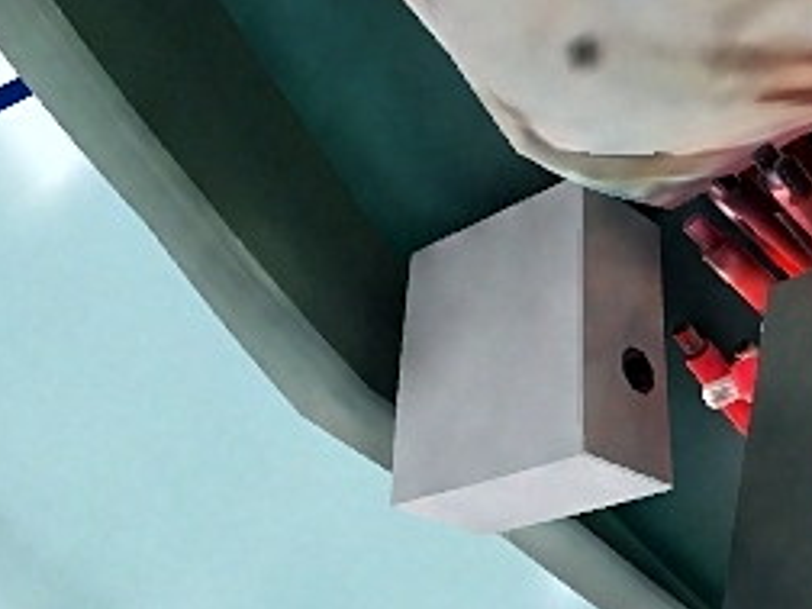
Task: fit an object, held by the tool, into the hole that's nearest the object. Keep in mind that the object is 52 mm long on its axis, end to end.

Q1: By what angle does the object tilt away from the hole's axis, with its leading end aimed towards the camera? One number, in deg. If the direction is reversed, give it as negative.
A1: 4.0

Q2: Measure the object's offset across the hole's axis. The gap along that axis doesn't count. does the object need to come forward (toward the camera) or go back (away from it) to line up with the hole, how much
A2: back, 4.7 mm

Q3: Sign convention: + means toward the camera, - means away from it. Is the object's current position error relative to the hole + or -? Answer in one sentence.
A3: The error is +.

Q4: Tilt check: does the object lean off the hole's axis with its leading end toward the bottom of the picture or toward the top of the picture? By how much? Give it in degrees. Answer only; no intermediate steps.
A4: 4.1° down

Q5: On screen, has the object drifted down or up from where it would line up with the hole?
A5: Down

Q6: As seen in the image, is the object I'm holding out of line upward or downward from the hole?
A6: downward
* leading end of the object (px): [707, 398]
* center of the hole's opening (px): [638, 370]
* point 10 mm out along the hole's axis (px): [700, 348]
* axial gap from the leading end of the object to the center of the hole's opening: 11.3 mm
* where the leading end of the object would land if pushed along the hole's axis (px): [634, 421]
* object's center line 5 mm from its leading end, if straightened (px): [741, 387]
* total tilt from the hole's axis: 5.7°
